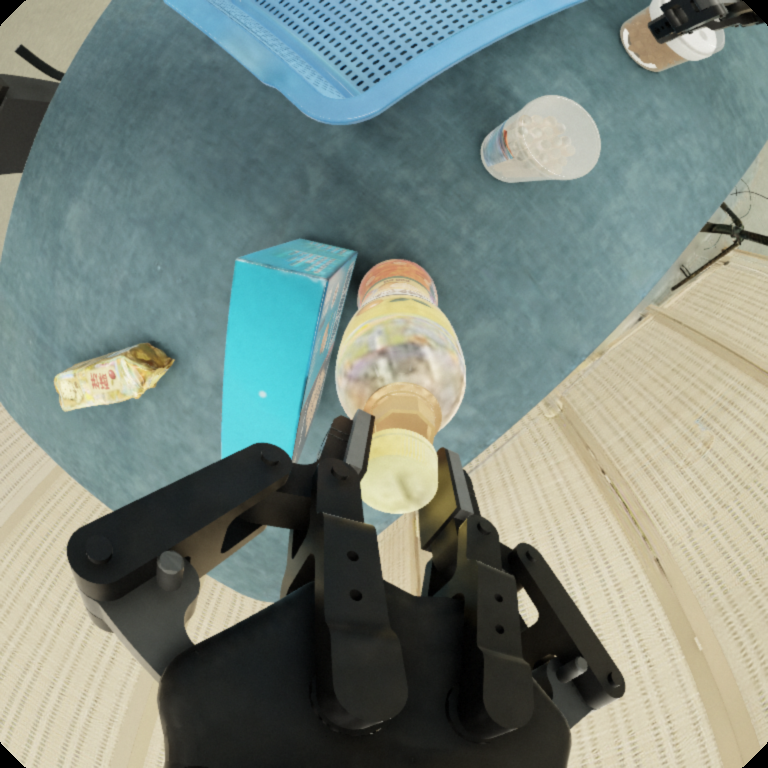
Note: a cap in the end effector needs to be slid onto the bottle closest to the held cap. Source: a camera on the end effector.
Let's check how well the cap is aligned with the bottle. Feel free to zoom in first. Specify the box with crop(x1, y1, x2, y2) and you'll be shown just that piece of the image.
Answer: crop(330, 340, 500, 510)
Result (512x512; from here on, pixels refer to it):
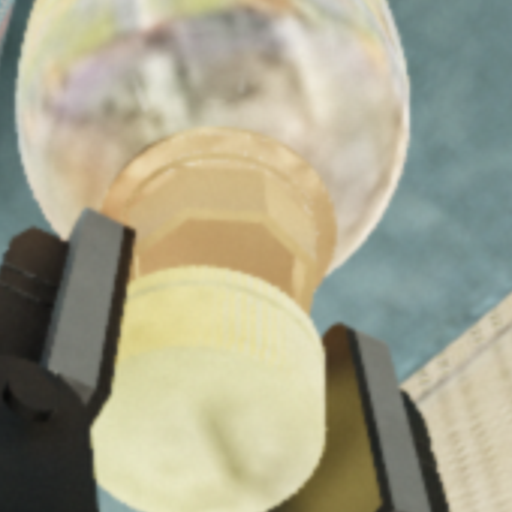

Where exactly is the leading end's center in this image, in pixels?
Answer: (202, 364)

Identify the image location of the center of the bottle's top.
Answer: (218, 291)

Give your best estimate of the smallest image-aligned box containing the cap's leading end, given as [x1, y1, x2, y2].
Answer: [81, 264, 324, 451]

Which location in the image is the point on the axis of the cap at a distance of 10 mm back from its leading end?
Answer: (197, 418)

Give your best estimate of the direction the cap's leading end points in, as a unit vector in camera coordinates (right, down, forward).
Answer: [0.09, -0.46, 0.88]

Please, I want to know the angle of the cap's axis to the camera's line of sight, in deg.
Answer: 39.8°

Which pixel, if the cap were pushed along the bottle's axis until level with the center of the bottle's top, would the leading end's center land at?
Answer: (202, 349)

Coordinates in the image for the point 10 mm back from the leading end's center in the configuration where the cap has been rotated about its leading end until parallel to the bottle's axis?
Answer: (201, 417)

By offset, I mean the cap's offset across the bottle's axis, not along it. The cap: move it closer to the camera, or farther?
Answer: Closer

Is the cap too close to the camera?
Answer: No.

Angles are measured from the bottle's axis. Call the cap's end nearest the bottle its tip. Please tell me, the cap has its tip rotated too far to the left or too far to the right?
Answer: Too far to the right.

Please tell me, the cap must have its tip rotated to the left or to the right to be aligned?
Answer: To the left.

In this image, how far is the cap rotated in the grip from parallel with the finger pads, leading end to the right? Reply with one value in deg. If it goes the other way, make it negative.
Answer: 0.6

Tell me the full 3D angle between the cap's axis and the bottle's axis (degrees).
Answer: 2.9°

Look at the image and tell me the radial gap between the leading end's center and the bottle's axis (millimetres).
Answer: 9.3 mm
